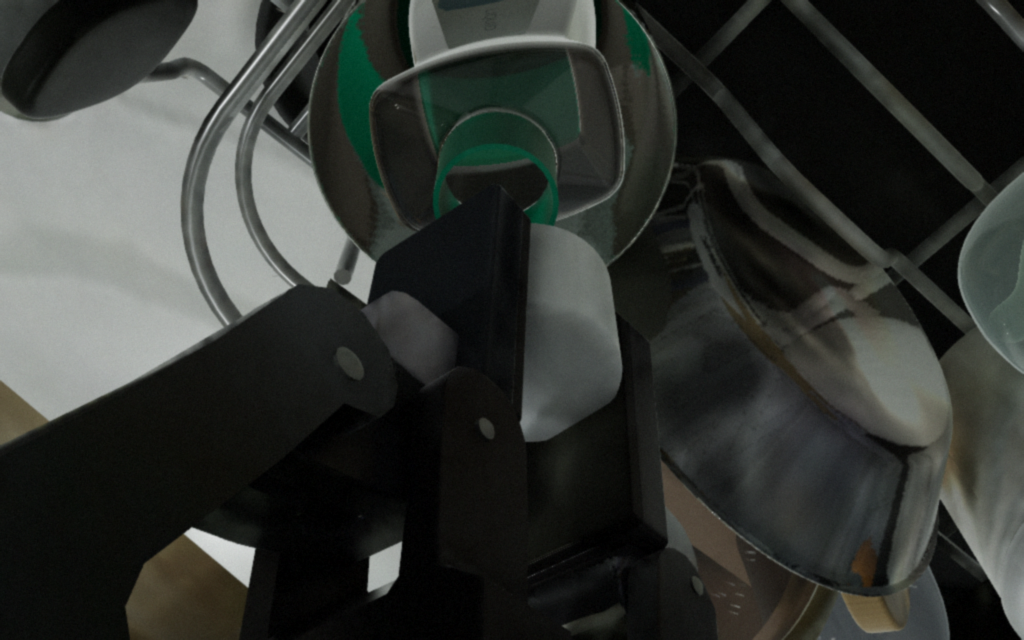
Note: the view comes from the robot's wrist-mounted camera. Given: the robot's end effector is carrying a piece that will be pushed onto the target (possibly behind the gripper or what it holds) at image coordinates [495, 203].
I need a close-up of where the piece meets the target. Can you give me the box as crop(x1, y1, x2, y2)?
crop(280, 80, 690, 490)
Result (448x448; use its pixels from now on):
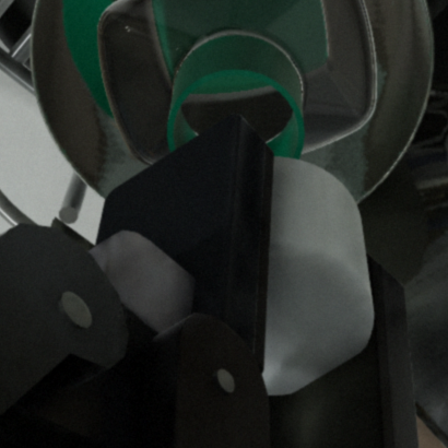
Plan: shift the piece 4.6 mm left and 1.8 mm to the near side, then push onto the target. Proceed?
Not yet. Tilt the piece's rear end 8 deg to the near side, pivoting on its leading end. Then make that move, and guide it straight on.
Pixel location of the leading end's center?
(270, 233)
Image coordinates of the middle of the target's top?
(235, 135)
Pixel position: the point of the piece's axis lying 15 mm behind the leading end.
(273, 308)
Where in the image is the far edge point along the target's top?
(236, 197)
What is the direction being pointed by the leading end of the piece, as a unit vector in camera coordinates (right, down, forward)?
[-0.02, -0.61, 0.79]
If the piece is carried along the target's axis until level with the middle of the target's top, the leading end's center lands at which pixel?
(267, 146)
